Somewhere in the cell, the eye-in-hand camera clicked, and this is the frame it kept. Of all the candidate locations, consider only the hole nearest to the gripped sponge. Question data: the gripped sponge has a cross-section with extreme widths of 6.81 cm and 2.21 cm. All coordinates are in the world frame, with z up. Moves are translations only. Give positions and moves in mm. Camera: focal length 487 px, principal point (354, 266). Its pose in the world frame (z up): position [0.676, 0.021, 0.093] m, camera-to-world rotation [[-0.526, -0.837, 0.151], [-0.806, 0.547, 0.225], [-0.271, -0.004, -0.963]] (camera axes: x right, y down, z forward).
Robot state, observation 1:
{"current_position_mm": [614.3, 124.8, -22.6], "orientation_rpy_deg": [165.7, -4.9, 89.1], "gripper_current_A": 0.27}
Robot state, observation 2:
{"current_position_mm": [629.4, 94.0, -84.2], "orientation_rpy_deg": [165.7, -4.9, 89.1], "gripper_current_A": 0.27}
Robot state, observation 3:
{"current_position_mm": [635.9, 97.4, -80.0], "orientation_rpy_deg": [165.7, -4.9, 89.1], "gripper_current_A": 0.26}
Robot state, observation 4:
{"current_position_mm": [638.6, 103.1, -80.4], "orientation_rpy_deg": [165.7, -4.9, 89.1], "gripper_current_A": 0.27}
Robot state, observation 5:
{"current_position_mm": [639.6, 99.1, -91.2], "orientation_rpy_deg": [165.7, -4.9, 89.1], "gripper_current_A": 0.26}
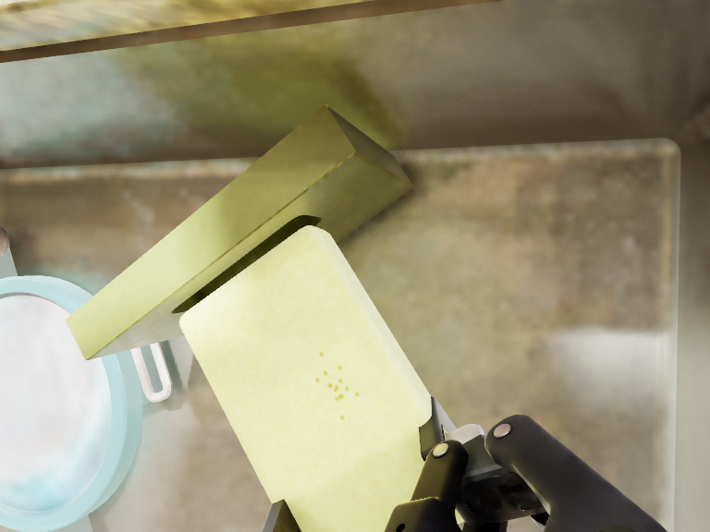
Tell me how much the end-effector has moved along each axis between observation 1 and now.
[25.3, -25.7, -68.6]
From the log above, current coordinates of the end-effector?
[639.6, 99.1, -91.2]
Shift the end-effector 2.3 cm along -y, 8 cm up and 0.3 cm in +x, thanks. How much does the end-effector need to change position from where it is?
[3.0, -23.0, 80.0]
